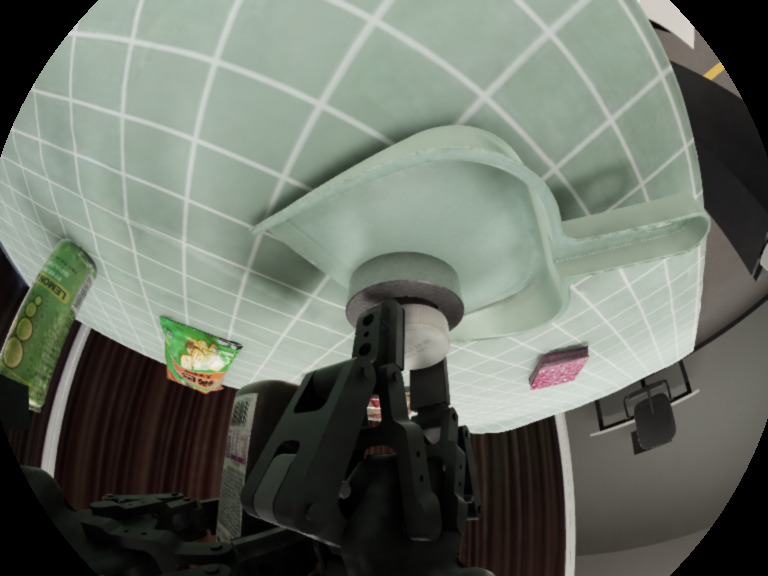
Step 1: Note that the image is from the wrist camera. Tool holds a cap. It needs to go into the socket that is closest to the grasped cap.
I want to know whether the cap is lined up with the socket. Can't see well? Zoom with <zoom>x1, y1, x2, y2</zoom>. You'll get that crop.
<zoom>320, 250, 490, 420</zoom>
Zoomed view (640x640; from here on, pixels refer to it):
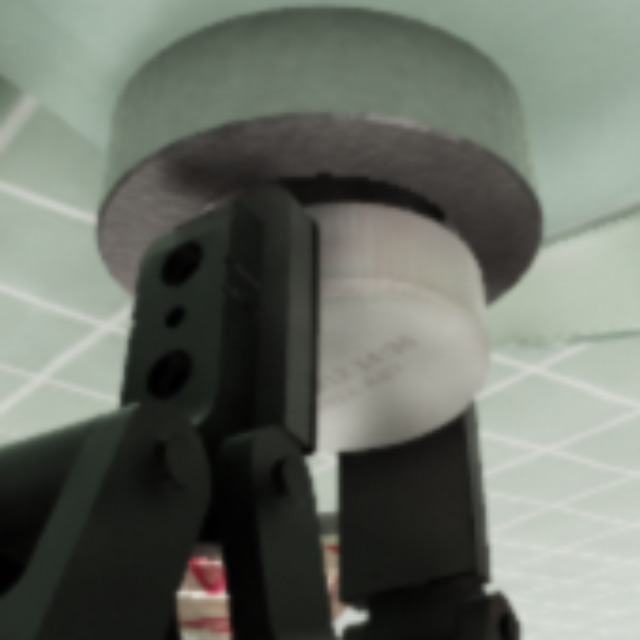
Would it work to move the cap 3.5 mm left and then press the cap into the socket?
Not yet. Tilt the cap's back end 9 degrees to the far side, pivoting on its leading end. Then make that move, and slide it straight in.
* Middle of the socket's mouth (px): (320, 255)
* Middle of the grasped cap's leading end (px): (343, 295)
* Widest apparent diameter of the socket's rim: 278 px
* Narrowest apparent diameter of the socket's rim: 144 px
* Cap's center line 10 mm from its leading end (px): (345, 349)
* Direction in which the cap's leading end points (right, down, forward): [0.04, -0.69, 0.72]
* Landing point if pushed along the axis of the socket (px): (342, 253)
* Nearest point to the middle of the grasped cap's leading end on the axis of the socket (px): (320, 296)
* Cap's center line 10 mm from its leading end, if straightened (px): (345, 355)
